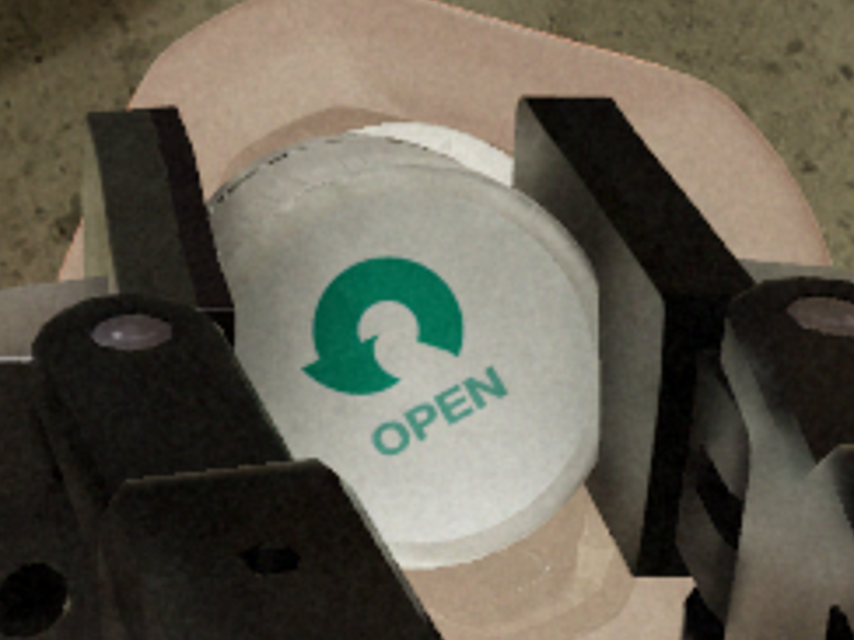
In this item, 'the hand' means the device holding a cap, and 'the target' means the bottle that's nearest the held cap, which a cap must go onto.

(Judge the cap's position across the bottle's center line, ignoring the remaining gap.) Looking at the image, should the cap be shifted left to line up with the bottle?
No

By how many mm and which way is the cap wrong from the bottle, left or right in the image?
4 mm left

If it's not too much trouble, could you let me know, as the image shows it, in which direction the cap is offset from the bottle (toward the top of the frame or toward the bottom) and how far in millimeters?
Toward the bottom of the frame, 5 mm

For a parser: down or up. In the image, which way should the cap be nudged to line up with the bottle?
up

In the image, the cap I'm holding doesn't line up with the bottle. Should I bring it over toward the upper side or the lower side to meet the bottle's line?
upper

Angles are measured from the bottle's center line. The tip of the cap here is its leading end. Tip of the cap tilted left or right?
Left

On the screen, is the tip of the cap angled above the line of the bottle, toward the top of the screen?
Yes

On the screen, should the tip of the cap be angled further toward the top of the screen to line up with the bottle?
No

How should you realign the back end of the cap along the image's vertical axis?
Tilt it up
